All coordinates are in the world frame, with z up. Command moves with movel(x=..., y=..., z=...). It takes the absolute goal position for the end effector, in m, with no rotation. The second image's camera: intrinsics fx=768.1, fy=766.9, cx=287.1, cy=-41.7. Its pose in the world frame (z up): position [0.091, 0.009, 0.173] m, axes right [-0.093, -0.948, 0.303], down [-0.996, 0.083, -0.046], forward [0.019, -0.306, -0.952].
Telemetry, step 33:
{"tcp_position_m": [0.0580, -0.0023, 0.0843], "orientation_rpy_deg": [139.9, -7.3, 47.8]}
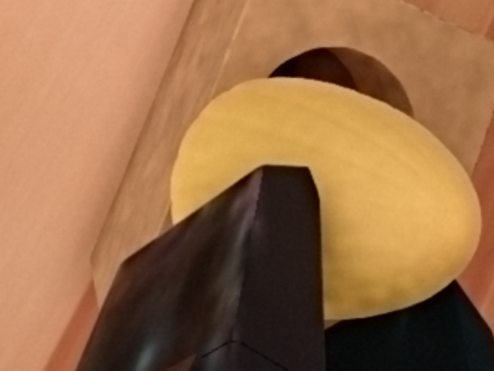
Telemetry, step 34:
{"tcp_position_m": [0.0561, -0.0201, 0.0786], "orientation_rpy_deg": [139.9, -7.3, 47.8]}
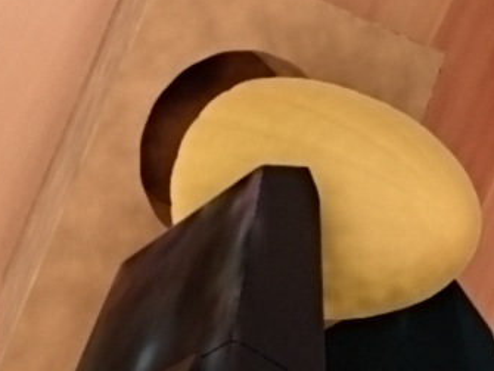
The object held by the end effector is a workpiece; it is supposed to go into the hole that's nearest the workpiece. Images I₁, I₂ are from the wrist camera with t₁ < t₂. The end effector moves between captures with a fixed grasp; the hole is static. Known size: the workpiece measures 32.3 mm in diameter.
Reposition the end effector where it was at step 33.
movel(x=0.0580, y=-0.0023, z=0.0843)
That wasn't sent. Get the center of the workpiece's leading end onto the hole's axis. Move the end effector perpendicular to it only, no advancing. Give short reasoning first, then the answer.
Now at [0.0561, -0.0201, 0.0786]
Move by [0.0034, 0.0015, 0.0000]
x: 0.0561 + 0.0034 = 0.0595
y: -0.0201 + 0.0015 = -0.0186
z: 0.0786 + 0.0000 = 0.0786
So: movel(x=0.0595, y=-0.0186, z=0.0786)
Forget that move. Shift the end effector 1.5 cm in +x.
movel(x=0.0711, y=-0.0201, z=0.0786)
